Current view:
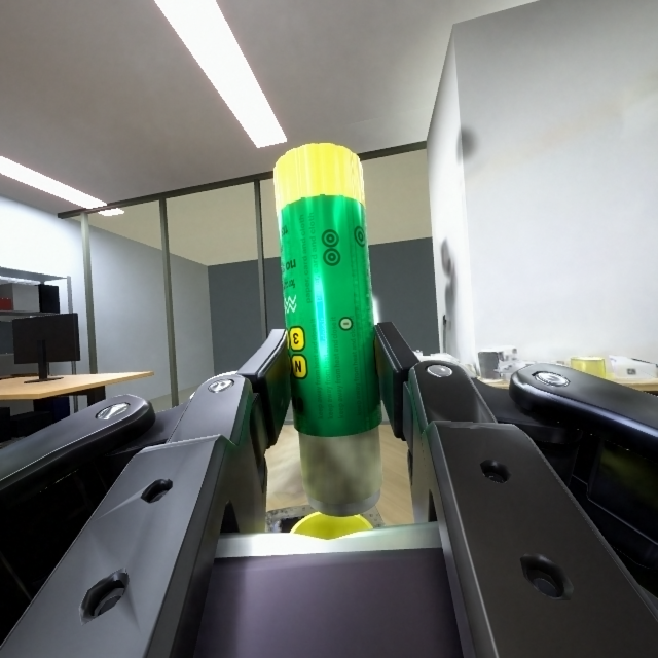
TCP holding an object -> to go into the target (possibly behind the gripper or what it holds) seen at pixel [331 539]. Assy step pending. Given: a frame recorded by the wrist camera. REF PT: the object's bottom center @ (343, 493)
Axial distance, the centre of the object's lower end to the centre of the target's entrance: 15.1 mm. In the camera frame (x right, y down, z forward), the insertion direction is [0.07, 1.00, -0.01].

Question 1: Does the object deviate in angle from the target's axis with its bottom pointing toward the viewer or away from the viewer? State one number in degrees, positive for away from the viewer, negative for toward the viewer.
0
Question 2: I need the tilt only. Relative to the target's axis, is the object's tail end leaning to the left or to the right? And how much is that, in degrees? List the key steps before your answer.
Bottom at (343, 493)
50 mm back along its center line: (331, 345)
If it were straight, that would be at (333, 345)
The difference has a component of 1.8 px to the left
At about 2.94 px/mm, that's 1.8 / 2.94 = 0.6 mm
Its tail end leans asin(0.6 / 50) = 1° that way, so its bottom points to the right
Answer: 1° left
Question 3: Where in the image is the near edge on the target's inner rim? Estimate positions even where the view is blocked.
(332, 576)
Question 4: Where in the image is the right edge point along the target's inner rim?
(372, 536)
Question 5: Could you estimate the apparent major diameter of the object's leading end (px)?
74
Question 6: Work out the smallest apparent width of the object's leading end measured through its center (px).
44
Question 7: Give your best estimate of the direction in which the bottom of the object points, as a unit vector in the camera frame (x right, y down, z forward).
[0.08, 1.00, -0.02]
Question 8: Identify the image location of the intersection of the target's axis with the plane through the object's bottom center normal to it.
(328, 494)
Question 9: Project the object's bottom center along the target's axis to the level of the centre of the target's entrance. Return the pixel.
(346, 538)
